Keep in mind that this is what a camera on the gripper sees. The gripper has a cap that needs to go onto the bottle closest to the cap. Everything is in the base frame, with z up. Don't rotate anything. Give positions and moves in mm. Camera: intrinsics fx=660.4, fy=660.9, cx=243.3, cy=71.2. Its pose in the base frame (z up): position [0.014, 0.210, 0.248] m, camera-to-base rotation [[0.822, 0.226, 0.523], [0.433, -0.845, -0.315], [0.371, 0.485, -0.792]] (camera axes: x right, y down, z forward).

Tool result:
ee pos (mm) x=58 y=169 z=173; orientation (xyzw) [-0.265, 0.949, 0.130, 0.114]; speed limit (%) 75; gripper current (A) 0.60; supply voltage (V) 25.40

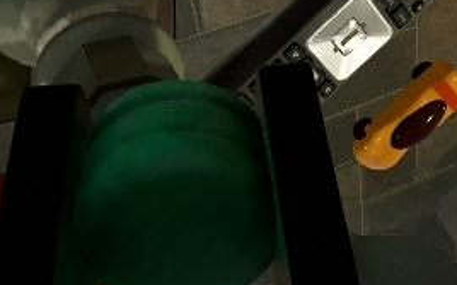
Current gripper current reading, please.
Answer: 0.60 A
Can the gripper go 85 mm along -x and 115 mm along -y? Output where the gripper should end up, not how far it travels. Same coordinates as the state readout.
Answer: x=-27 y=54 z=173
